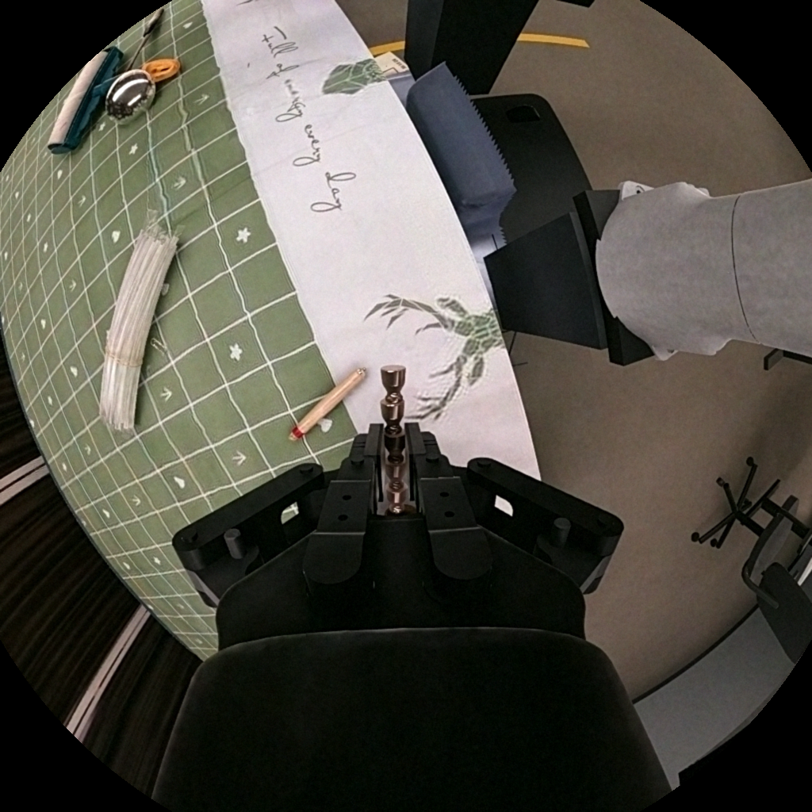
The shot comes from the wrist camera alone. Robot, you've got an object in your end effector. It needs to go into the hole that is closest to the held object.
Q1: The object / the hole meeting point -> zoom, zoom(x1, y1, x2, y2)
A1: zoom(320, 430, 450, 560)
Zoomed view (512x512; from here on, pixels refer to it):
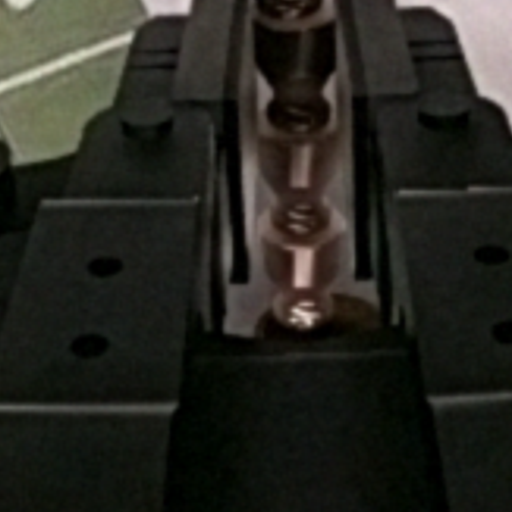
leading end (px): [304, 313]
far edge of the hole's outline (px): [320, 298]
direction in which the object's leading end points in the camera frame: [0.02, 0.94, 0.34]
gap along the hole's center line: 5.5 mm
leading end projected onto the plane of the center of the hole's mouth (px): [305, 344]
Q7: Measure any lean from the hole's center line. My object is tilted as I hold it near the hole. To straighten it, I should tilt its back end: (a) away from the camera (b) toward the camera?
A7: a
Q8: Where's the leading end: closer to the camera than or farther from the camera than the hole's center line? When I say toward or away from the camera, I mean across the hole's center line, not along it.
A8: closer
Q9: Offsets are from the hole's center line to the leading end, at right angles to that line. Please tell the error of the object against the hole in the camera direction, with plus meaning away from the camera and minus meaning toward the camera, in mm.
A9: -3.4 mm
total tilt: 3°
